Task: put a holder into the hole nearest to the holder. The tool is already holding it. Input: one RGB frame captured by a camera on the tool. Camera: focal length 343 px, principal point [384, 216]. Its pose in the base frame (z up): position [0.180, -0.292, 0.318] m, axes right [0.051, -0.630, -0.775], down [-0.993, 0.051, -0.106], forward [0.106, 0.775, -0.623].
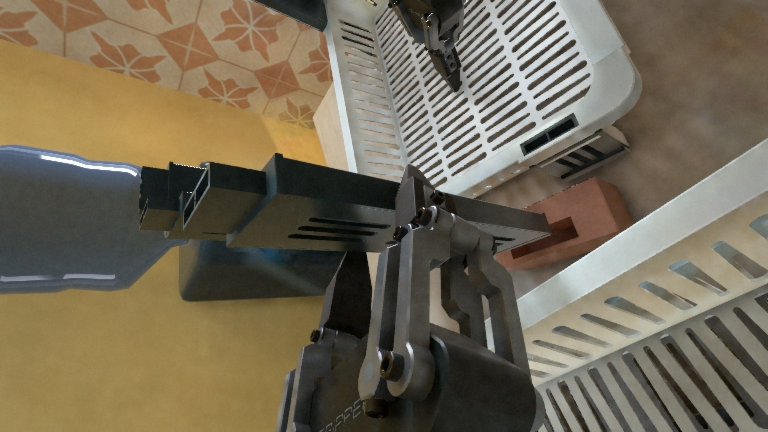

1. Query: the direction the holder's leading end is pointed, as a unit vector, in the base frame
[0.01, 0.01, -1.00]

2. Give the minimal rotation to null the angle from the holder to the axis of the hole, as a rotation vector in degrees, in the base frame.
[-1, 0, 0]

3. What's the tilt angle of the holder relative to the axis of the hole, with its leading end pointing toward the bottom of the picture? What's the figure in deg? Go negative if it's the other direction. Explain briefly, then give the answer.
Leading end at [526, 238]
50 mm back along its center line: [489, 233]
If it were straight, that would be at [488, 233]
The difference has a component of 0.4 px toward the bottom of the picture
At about 1.46 px/mm, that's 0.4 / 1.46 = 0.3 mm
Its rear end leans asin(0.3 / 50) = 0° that way
Answer: 0

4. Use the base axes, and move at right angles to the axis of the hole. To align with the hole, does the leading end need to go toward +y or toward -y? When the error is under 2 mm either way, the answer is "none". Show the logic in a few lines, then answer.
Move toward the bottom of the picture ≈ -0.7 mm, along [-0.99, 0.12, 0.00]
Move away from the viewer ≈ -2.9 mm, along [0.12, 0.99, 0.00]
y: -0.7 × 0.12 + -2.9 × 0.99 = -3.0 mm
Answer: -y

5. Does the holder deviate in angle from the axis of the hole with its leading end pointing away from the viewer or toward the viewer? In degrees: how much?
Away, 1°

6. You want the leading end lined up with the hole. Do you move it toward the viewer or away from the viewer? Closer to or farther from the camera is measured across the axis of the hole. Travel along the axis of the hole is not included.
Toward

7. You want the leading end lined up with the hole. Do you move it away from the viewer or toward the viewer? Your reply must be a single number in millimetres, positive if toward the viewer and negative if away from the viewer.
2.9

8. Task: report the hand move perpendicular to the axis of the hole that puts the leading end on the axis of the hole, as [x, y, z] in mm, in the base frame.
[0.3, -2.9, 0.0]

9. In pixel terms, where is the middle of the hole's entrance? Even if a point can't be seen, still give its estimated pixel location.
[540, 239]

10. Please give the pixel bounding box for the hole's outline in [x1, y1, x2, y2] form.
[507, 216, 578, 259]

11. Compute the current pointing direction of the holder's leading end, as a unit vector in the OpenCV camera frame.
[0.77, 0.10, 0.63]

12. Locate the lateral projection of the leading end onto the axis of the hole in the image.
[529, 237]

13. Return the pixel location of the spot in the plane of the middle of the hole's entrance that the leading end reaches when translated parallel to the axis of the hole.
[536, 239]
